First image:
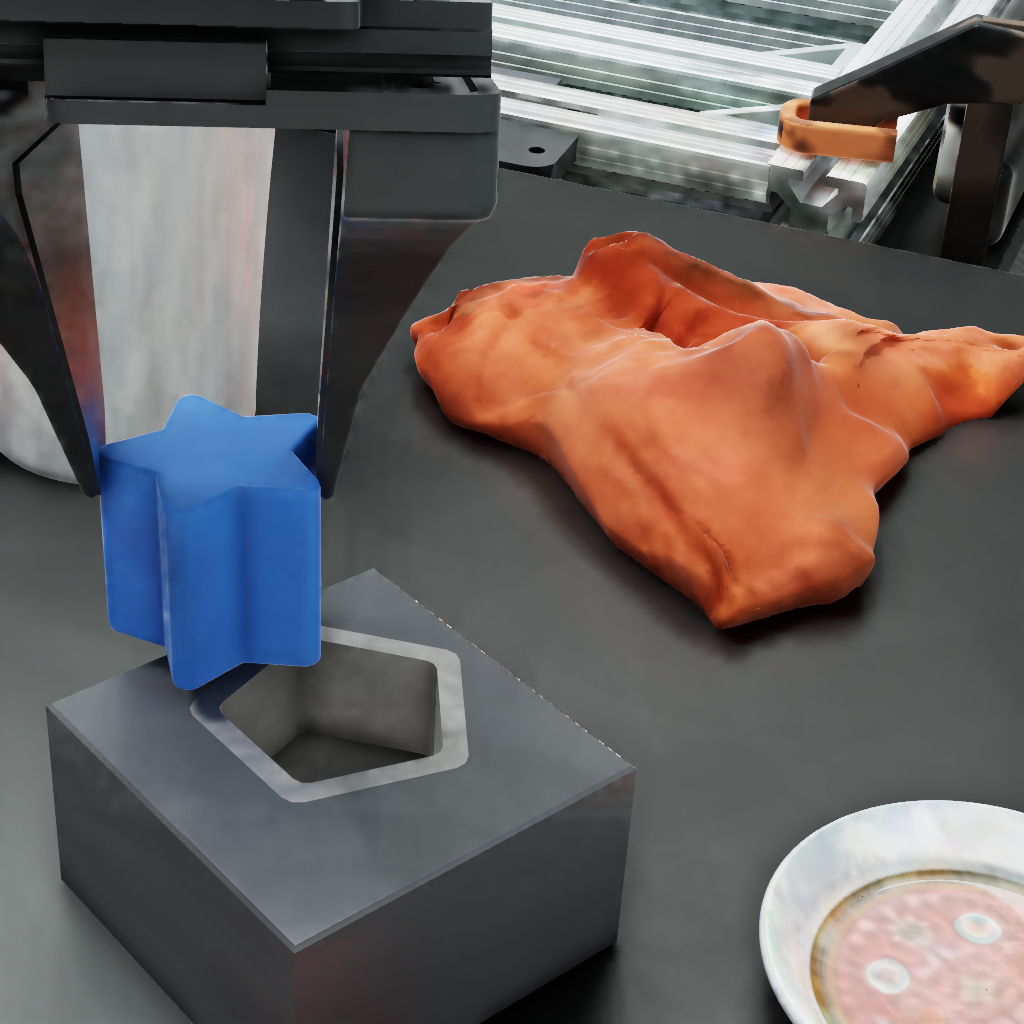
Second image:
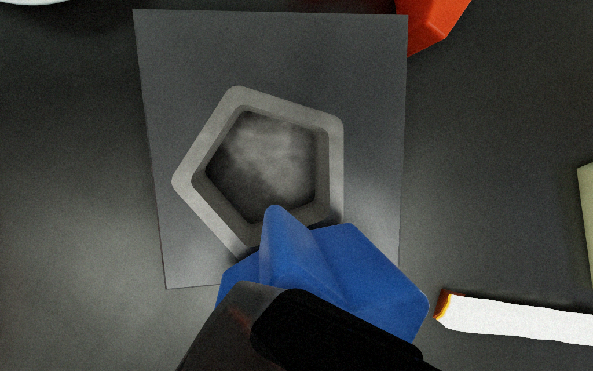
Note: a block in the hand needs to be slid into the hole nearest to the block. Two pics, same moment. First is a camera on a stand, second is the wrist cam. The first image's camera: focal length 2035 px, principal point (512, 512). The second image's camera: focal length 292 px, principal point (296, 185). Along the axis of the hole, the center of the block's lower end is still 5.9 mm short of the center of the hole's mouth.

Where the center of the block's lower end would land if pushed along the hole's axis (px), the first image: (225, 648)
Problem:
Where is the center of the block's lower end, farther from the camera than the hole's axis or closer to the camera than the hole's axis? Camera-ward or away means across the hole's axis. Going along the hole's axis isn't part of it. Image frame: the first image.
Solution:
Farther
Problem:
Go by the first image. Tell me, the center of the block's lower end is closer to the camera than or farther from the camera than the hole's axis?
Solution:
Farther
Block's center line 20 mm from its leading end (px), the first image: (222, 539)
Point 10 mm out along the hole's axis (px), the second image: (269, 183)
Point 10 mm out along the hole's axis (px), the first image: (340, 665)
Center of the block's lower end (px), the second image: (296, 270)
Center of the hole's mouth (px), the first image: (340, 707)
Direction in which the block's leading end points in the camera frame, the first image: [-0.05, 0.84, 0.54]
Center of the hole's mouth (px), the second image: (268, 177)
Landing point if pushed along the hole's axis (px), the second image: (294, 262)
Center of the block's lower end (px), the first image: (225, 624)
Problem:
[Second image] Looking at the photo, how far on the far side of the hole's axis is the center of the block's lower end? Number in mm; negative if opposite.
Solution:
29
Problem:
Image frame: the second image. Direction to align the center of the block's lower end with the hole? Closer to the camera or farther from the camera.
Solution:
Closer
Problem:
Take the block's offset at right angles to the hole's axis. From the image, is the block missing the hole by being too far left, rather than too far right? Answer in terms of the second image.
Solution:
No
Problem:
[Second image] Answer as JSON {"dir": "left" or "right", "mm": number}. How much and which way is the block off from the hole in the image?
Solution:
{"dir": "right", "mm": 1}
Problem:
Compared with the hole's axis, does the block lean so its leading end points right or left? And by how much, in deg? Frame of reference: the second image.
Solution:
0°
